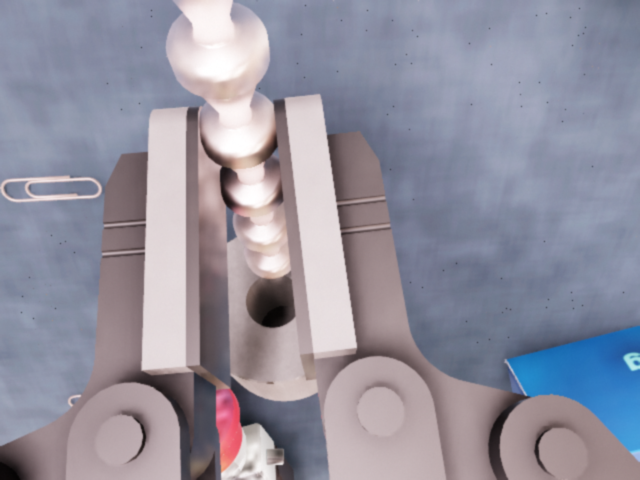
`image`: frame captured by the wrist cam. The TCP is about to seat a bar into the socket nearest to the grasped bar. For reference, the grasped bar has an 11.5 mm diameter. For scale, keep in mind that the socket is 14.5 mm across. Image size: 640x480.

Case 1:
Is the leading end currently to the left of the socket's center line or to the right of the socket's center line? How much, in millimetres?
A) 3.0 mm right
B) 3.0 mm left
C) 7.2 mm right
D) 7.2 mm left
A
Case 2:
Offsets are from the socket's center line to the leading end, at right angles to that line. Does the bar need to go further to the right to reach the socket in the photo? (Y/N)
N
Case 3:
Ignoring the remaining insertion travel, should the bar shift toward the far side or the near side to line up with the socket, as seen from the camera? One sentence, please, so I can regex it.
It should shift toward the near side.
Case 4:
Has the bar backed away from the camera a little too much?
Yes
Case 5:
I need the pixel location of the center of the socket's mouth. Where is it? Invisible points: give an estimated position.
(273, 300)
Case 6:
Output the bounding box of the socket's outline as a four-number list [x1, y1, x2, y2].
[246, 273, 301, 327]
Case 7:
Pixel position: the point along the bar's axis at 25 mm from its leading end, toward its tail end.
(259, 205)
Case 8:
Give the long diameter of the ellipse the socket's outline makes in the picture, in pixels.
56
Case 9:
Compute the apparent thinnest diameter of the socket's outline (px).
53
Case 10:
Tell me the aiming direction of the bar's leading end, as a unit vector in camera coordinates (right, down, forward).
[0.02, 0.39, 0.92]
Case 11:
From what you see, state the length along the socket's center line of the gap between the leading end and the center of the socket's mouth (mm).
24.2
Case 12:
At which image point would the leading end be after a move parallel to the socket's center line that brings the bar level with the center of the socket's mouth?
(281, 288)
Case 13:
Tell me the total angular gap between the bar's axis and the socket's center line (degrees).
0.7
